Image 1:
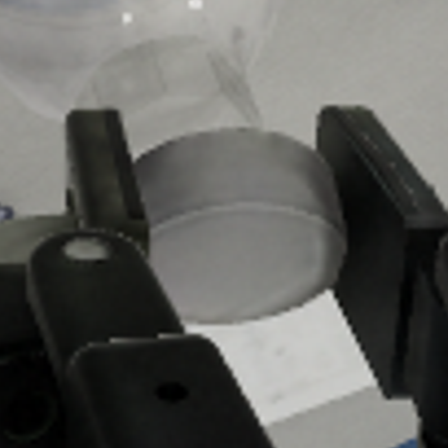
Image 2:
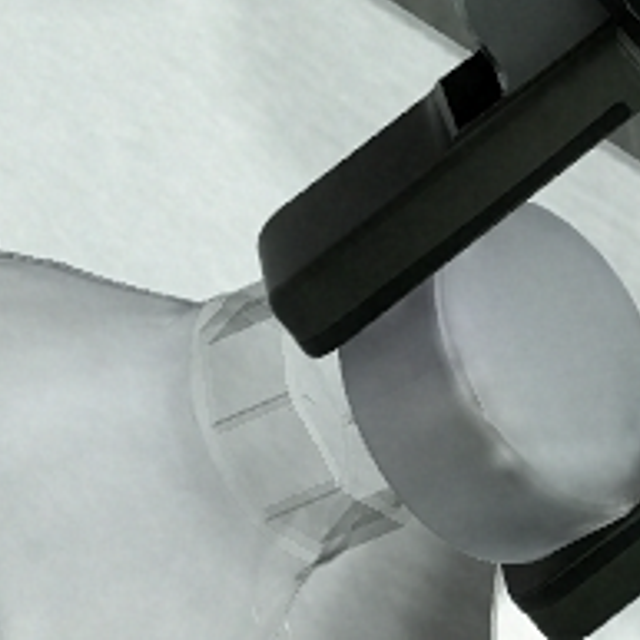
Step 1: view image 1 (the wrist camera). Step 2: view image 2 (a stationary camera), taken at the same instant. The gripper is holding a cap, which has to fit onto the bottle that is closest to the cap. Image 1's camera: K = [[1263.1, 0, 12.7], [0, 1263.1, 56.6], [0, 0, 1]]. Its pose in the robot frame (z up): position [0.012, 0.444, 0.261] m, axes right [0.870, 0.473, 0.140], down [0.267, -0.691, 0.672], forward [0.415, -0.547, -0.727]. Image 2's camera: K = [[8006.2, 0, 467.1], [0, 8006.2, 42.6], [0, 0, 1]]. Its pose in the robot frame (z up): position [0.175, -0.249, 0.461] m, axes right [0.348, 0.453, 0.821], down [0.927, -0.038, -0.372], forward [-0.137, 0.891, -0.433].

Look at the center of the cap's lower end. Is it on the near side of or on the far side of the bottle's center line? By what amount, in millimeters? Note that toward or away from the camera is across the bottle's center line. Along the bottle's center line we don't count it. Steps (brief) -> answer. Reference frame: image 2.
Image 2: leading end at (453, 406), bottle at (359, 390)
Image 1: leading end at (219, 192), bottle at (176, 148)
Let g be the gap along the axis, d the offset away from image 2's camera, and s the offset downward in image 2
s ≈ 4.4 mm
In image 2 it looks 6.8 mm out along the axis: 0.89 g + 0.46 d = 6.8
In image 1 it looks 7.3 mm out along the axis: 0.76 g - 0.51 d + 0.41 s = 7.3
Solving: g = 7.5 mm, d = 0.3 mm
Answer: 0.3 mm to the far side

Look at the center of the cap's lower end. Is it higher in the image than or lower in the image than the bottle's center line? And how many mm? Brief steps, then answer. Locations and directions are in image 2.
Leading end at (453, 406), bottle at (359, 390)
Gap along the axis ≈ 7.5 mm
Pushed straight on, it lands at (381, 437)
Its miss has a component of 51.9 px toward the bottom of the picture
Scale that way ≈ 11.77 px/mm
Offset = 51.9 / 11.77 = 4.4 mm
Answer: 4.4 mm lower

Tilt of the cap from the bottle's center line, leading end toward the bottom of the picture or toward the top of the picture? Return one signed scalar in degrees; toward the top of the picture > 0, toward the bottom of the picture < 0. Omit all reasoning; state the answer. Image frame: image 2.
-4

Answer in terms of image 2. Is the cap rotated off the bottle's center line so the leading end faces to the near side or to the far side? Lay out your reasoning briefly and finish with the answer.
If it were straight, the cap would be seen about 63° from end-on
It's seen about 55° from end-on
Its back end leans 63 - 55 = 8° to the near side, so its leading end points to the far side
Answer: far side

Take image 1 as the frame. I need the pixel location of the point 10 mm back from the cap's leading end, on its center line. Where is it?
(230, 257)

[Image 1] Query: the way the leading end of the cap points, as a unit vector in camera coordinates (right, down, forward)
[-0.02, -0.76, 0.65]

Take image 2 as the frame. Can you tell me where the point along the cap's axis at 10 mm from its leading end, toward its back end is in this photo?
(539, 361)

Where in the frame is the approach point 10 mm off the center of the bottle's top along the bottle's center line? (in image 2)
(455, 349)

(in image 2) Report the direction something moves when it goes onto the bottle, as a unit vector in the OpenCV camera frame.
[-0.82, 0.37, 0.43]

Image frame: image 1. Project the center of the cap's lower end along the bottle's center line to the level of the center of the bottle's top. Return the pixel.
(205, 151)
